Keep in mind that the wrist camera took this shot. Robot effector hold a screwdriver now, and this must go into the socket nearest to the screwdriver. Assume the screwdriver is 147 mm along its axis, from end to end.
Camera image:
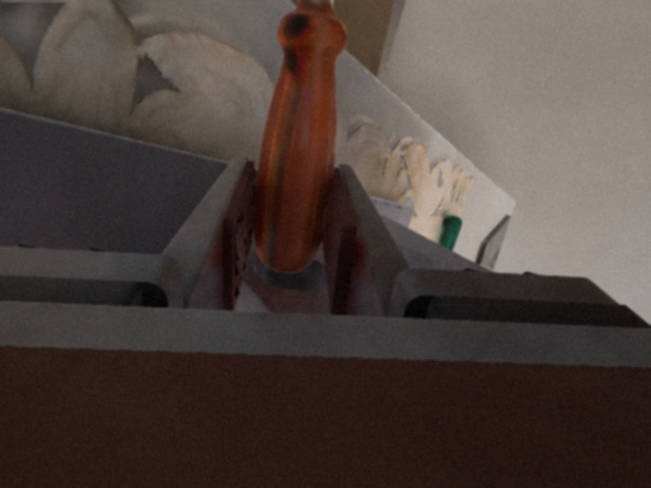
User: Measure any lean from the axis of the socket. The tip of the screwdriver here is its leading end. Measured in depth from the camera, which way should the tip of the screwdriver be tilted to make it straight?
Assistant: Toward the camera
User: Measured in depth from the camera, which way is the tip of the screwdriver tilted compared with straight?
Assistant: Away from the camera
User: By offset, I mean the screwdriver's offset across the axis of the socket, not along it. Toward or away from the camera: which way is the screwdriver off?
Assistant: Toward the camera
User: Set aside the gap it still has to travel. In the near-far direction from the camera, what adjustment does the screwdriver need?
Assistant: Move it farther from the camera.
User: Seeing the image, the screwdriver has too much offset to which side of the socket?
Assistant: The left
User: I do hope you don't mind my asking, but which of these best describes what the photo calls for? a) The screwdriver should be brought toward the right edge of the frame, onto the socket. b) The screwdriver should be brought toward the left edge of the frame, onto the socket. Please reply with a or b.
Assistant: a
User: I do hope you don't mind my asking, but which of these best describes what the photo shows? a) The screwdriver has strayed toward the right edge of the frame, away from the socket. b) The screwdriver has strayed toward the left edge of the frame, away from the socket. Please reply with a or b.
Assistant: b
